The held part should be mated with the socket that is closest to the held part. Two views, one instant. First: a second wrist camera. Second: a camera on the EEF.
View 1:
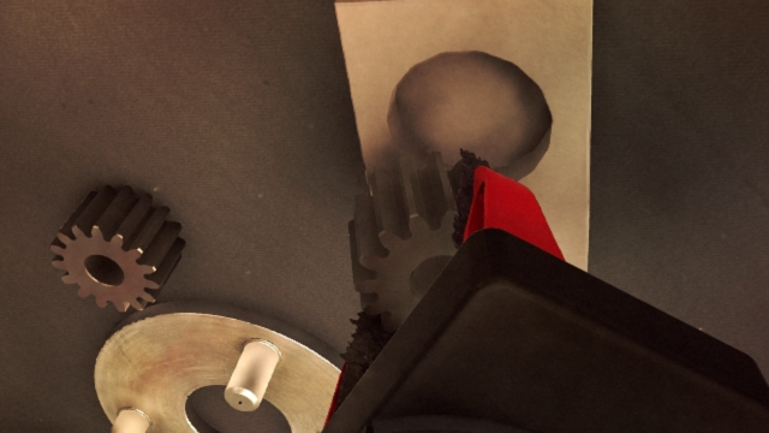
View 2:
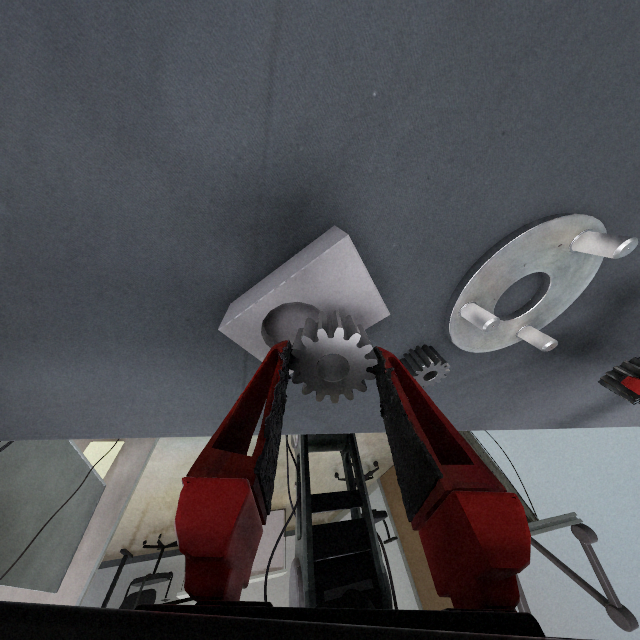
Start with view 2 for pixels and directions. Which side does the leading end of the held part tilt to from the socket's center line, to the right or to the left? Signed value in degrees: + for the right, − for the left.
7.8
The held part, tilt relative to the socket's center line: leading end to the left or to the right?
Right
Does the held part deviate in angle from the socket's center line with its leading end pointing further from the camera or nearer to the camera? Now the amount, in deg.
Further, 15.7 degrees
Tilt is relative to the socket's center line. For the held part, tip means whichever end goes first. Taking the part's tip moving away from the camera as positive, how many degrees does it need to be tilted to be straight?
-15.7°
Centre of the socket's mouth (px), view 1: (468, 125)
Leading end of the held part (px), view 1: (427, 218)
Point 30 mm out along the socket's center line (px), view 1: (451, 192)
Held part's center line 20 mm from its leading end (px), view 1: (438, 266)
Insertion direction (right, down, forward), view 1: [0.21, -0.62, 0.76]
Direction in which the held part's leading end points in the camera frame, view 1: [-0.09, -0.59, 0.80]
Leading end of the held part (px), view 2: (330, 343)
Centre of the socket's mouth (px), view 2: (295, 331)
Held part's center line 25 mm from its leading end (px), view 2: (332, 368)
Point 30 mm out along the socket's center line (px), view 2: (298, 365)
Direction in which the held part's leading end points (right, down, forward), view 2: [0.02, -0.34, 0.94]
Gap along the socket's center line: 17.8 mm
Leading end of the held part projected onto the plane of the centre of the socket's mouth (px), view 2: (325, 326)
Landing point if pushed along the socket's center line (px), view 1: (438, 179)
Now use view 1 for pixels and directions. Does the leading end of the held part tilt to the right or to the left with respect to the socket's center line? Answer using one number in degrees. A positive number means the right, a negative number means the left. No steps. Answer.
-16.6
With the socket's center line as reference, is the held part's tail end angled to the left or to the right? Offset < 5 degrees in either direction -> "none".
Right
